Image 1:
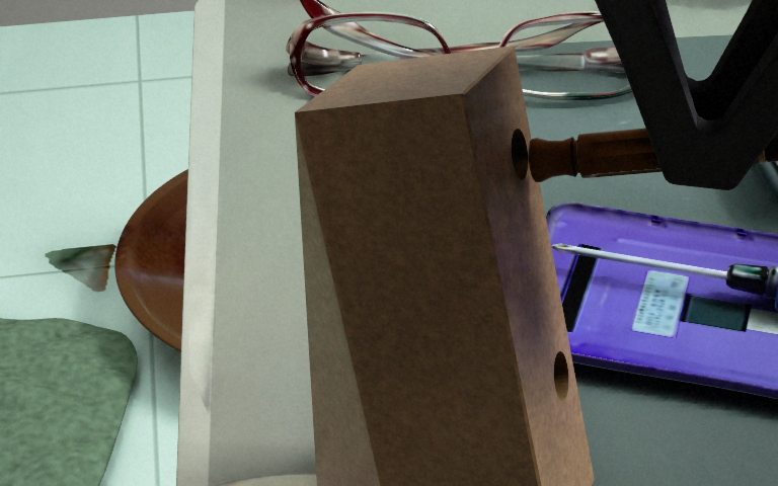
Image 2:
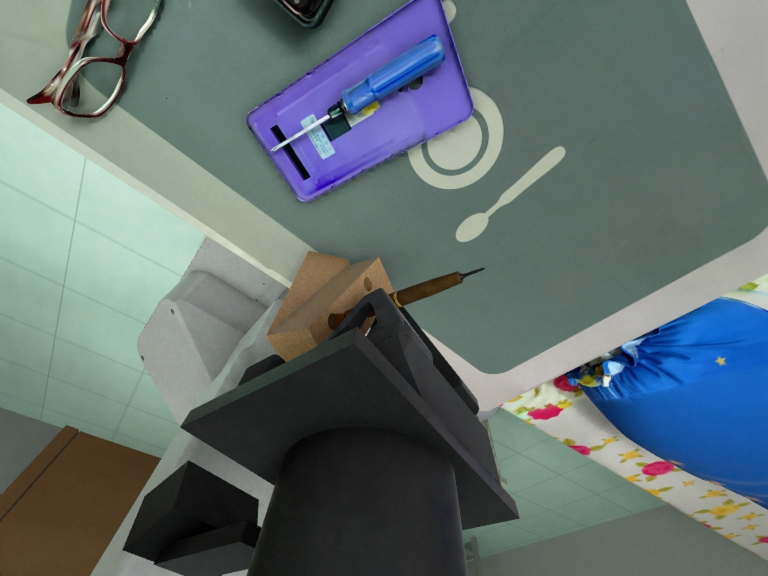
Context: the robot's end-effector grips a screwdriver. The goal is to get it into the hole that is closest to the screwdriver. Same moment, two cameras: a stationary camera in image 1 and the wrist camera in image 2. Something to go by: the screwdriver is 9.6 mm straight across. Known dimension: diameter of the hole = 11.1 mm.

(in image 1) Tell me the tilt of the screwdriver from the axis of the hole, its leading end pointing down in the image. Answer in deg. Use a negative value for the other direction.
-0.4

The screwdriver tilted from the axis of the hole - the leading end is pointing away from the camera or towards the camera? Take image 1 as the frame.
towards

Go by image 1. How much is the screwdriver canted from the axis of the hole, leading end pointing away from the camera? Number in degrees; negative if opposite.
-7.3
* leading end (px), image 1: [532, 160]
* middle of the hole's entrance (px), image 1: [519, 154]
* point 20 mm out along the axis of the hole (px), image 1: [610, 145]
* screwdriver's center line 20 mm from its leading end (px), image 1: [625, 152]
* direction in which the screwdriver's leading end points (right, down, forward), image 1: [-0.96, 0.07, 0.27]
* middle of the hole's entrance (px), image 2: [333, 321]
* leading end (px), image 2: [338, 320]
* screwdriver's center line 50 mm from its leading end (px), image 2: [402, 297]
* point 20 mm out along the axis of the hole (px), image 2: [358, 317]
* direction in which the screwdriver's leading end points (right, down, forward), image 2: [-0.80, 0.31, 0.51]
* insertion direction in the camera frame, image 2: [-0.84, 0.19, 0.51]
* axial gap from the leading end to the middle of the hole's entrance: 3 mm
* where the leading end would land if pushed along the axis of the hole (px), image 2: [335, 321]
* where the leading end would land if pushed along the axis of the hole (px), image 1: [520, 161]
